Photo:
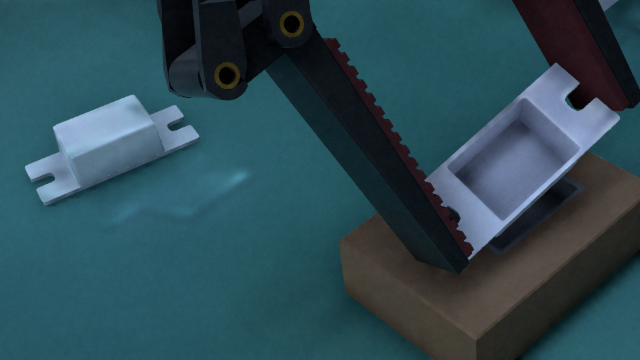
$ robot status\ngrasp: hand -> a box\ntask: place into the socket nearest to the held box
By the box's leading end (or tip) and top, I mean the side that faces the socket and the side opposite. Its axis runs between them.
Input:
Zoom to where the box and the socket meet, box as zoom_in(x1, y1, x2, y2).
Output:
zoom_in(350, 40, 640, 330)
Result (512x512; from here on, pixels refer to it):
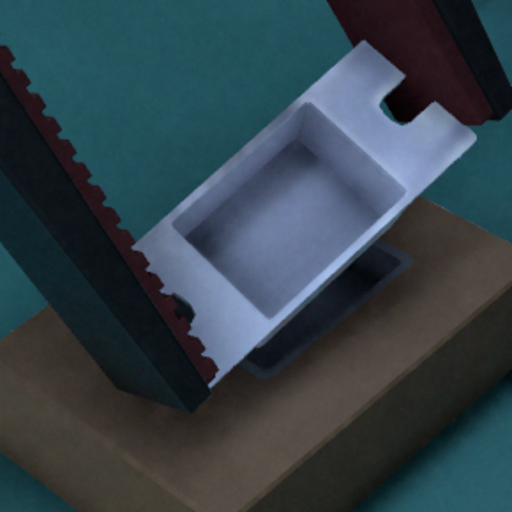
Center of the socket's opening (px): (278, 280)
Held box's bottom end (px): (276, 239)
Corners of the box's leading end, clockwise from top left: (157, 254), (294, 130), (395, 223), (256, 352)
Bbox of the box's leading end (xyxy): [157, 130, 395, 352]
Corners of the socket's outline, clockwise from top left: (152, 299), (288, 198), (403, 261), (266, 371)
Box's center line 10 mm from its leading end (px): (284, 217)
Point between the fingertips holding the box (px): (323, 255)
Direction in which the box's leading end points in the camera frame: [0.04, 0.34, 0.94]
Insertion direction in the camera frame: [0.11, 0.74, 0.66]
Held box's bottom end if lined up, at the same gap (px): (279, 240)
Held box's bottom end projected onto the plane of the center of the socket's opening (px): (275, 278)
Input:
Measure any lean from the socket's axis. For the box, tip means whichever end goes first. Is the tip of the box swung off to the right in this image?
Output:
No.
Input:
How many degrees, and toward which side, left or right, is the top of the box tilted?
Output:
8 degrees, right
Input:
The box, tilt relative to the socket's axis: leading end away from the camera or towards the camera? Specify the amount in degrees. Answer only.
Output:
28° away
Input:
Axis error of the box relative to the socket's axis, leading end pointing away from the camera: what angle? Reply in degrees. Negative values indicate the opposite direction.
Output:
+28
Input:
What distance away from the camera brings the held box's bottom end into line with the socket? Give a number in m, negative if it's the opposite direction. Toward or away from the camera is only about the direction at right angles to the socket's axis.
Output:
-0.0004
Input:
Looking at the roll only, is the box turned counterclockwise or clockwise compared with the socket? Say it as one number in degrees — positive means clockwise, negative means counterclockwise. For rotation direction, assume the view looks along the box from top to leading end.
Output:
+1
